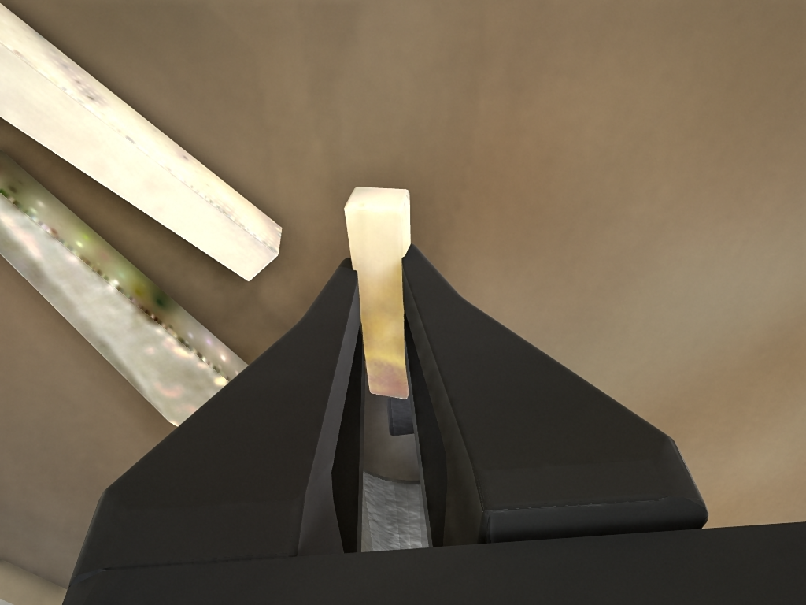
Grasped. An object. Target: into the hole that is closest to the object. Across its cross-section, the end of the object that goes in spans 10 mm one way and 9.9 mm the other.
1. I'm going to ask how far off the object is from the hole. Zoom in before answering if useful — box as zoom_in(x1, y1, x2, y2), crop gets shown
zoom_in(250, 230, 520, 500)
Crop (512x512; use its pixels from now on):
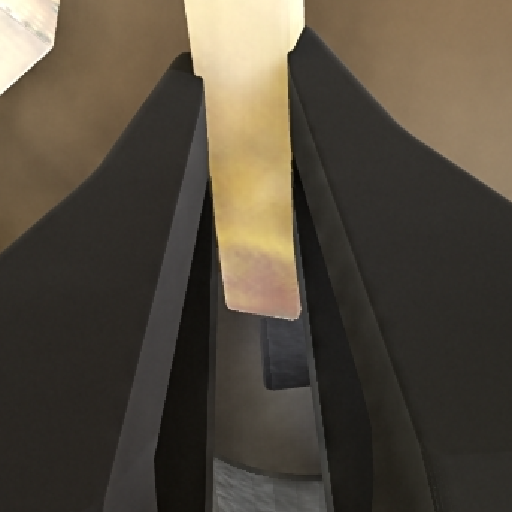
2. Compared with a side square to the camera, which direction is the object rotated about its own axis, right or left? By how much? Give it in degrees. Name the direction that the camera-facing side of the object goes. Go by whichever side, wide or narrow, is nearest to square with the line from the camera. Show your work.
Across its leading end, its midline runs from (235, 292) to (304, 296)
Square to the camera, that would run from (235, 296) to (305, 291)
So it's rolled about 12° left
Final answer: 12° left
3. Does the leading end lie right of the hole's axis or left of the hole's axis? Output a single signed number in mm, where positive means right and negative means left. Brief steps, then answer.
Leading end at (270, 294), hole at (311, 347)
Gap along the axis ≈ 12.8 mm
Pushed straight in, it lands at (276, 367)
Its miss has a component of 36.7 px left
Scale that way ≈ 7.63 px/mm
Offset = 36.7 / 7.63 = 4.8 mm
Final answer: -4.8
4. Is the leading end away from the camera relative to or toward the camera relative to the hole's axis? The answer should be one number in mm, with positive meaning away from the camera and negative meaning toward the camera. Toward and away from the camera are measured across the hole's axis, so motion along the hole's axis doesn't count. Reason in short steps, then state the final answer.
Leading end at (270, 294), hole at (311, 347)
Gap along the axis ≈ 12.8 mm
Pushed straight in, it lands at (276, 367)
Its miss has a component of 17.4 px toward the camera
Scale that way ≈ 5.61 px/mm
Offset = 17.4 / 5.61 = 3.1 mm
Final answer: -3.1
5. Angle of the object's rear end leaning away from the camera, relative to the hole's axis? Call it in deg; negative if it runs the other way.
1
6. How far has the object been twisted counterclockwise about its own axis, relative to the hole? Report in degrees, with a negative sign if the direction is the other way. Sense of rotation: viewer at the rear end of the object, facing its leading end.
-13
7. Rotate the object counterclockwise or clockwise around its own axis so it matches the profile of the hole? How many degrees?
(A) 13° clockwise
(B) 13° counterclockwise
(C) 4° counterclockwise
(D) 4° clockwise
B
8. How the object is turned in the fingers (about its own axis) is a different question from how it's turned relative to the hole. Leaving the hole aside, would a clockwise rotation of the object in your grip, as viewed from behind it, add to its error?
Yes
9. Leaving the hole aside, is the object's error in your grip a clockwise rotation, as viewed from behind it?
Yes
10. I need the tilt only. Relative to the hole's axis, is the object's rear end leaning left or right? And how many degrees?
0°
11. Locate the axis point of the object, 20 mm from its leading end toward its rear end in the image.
(260, 160)
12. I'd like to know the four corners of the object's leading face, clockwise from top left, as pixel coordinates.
(242, 266), (309, 270), (299, 324), (228, 319)
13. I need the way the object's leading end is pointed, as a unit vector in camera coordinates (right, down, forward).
[0.04, 0.84, 0.55]
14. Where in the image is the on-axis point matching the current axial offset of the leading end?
(307, 274)
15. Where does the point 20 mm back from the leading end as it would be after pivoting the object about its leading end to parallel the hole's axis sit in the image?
(259, 162)
